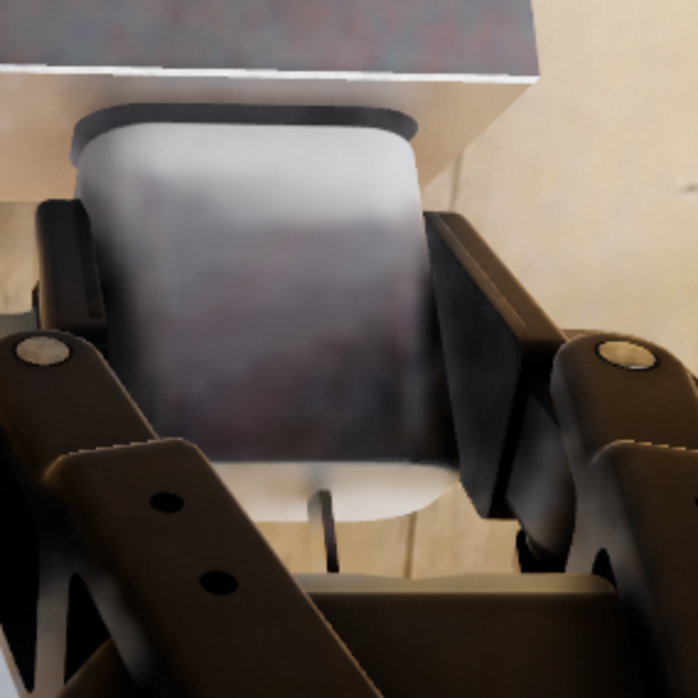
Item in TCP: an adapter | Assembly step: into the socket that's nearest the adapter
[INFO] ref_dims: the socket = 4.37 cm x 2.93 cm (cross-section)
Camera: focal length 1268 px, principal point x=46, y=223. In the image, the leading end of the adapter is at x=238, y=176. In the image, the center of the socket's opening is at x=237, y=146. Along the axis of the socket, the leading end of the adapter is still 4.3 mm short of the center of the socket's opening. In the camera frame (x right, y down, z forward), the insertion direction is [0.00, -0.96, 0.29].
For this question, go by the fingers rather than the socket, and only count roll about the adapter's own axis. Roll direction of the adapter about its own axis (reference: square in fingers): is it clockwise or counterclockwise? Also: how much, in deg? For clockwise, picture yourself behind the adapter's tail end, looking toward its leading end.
0°
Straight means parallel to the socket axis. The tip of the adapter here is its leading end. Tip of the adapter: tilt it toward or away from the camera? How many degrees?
Toward, 9°
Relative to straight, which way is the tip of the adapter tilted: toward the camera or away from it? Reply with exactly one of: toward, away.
away
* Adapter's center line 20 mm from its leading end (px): x=249, y=319
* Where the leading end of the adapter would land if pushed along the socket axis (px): x=237, y=145
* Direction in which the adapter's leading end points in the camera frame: [-0.01, -0.90, 0.44]
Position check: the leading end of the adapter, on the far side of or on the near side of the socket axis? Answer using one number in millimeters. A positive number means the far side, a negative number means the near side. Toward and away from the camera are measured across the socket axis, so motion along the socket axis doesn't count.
-0.4
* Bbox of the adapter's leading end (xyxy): [73, 120, 410, 224]
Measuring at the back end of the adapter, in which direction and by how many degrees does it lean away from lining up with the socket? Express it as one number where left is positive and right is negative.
-2°
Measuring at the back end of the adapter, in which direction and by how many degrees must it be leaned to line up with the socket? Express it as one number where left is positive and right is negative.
+2°
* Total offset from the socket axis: 0.4 mm
